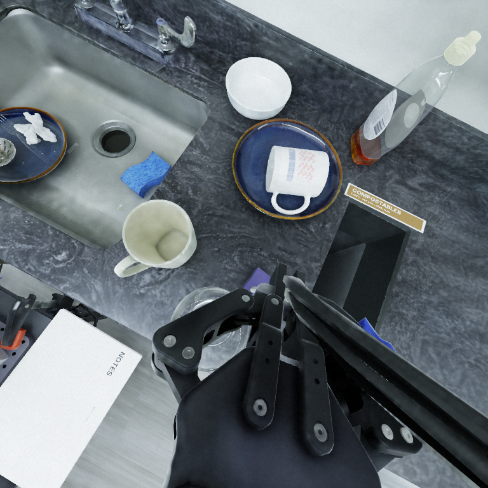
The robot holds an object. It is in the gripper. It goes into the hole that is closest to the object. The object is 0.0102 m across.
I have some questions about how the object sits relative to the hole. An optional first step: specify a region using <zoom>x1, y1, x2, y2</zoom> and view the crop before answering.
<zoom>210, 240, 310, 340</zoom>
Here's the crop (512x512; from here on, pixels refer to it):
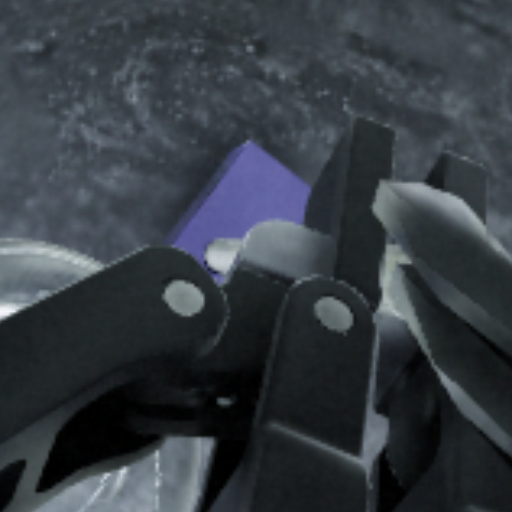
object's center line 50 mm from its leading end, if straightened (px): (246,255)
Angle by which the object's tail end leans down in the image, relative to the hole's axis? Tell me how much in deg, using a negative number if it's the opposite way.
1
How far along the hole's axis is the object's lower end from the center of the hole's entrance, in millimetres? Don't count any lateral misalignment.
Unclear from nearly end-on: probably 0 to 26 mm. A side view would help.
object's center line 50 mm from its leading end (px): (243,258)
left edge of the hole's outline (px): (203,257)
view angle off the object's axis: 7 degrees
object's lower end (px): (221,255)
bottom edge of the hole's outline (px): (222,276)
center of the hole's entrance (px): (222,257)
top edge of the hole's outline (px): (221,238)
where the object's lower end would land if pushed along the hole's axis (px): (221,255)
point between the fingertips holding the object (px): (392,182)
